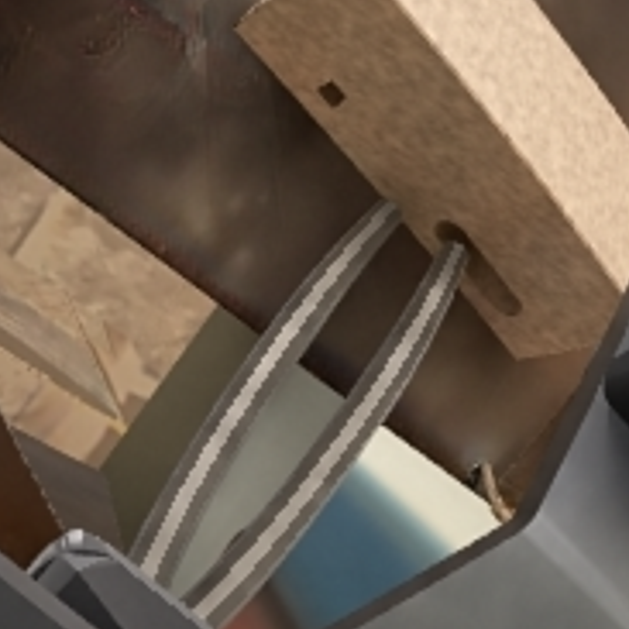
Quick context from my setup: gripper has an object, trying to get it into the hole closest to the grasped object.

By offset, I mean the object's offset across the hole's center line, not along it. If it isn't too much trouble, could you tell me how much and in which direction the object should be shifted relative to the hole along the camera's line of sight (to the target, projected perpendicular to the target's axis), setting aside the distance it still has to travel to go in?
3.2 mm away from the camera
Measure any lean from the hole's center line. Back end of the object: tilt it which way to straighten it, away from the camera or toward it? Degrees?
Away from the camera, 2°
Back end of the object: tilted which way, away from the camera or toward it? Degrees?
Toward the camera, 2°
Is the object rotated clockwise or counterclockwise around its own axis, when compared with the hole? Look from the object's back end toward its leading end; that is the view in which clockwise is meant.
counterclockwise
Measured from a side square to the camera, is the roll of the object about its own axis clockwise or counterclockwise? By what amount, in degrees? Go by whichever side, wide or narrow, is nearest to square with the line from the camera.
3° counterclockwise
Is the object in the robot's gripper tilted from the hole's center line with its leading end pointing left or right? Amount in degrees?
1° left
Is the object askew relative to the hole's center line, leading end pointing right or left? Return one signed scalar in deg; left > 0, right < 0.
1
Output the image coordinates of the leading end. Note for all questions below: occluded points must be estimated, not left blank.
(423, 230)
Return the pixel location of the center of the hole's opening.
(478, 269)
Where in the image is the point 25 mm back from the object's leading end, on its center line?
(375, 301)
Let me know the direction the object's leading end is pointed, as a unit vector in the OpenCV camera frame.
[0.52, -0.74, 0.43]
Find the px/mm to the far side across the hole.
2.5
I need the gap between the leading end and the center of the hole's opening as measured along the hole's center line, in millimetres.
2.5
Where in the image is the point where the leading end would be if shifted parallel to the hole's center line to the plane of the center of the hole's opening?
(428, 223)
